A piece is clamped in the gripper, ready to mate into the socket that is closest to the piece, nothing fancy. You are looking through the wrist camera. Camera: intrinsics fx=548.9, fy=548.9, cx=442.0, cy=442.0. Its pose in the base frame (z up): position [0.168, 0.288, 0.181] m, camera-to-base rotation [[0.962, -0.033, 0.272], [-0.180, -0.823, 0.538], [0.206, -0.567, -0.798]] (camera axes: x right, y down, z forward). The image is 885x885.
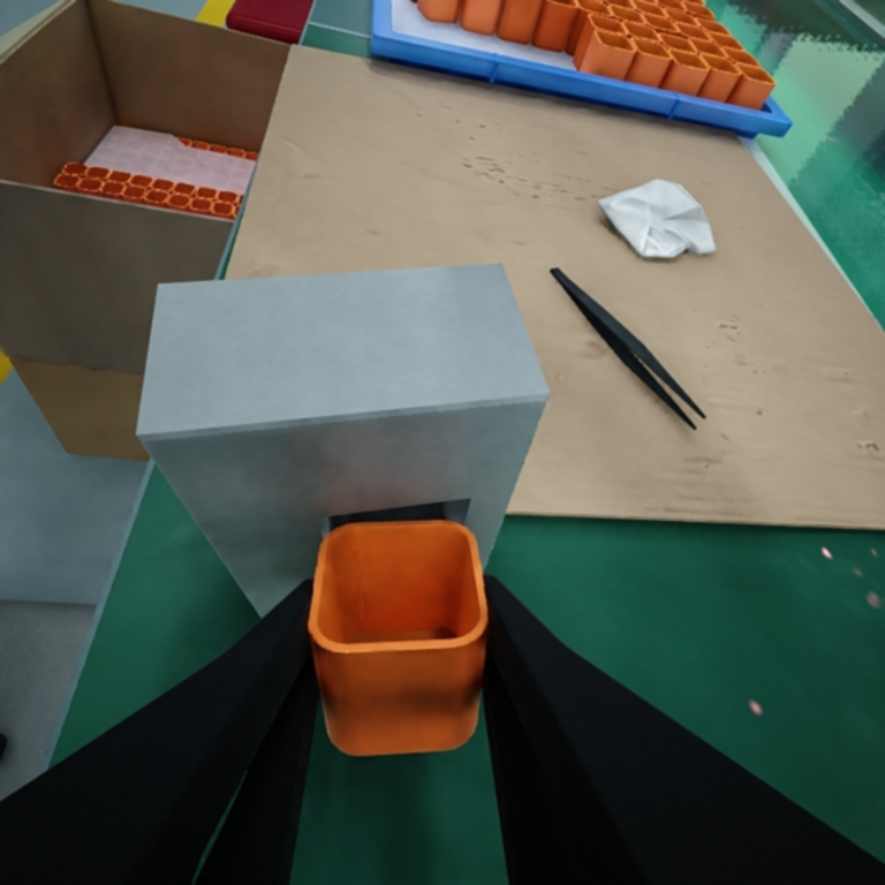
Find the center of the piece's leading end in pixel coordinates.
(400, 577)

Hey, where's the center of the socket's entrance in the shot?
(395, 542)

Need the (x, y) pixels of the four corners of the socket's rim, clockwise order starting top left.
(317, 517), (471, 497), (455, 561), (333, 579)

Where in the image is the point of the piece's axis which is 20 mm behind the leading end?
(401, 651)

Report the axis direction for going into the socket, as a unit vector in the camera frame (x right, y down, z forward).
[-0.18, -0.82, 0.54]

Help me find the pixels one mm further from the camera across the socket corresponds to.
1.7

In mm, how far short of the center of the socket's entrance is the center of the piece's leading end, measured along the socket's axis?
8.8 mm

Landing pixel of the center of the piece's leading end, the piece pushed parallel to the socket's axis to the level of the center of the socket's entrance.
(395, 542)

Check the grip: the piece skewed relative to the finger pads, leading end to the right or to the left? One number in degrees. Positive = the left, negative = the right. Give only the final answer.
1

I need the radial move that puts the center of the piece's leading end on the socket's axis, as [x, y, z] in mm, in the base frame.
[0.1, 0.0, 0.2]

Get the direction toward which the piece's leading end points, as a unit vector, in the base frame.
[0.17, 0.91, -0.38]

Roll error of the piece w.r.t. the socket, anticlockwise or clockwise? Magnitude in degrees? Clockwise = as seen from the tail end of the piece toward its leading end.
0°

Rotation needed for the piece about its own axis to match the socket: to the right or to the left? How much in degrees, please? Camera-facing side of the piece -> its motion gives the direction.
0°

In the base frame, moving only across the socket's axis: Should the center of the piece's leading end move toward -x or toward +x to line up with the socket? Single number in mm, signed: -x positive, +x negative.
-0.1

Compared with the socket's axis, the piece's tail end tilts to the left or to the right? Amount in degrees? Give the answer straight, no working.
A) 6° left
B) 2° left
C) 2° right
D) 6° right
A

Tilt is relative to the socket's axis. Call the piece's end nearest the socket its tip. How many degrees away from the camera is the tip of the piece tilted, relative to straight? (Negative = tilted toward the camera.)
24°

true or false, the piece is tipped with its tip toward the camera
false

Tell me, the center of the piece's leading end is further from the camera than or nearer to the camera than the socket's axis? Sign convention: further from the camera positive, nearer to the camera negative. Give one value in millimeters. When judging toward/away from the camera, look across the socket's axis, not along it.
0.1
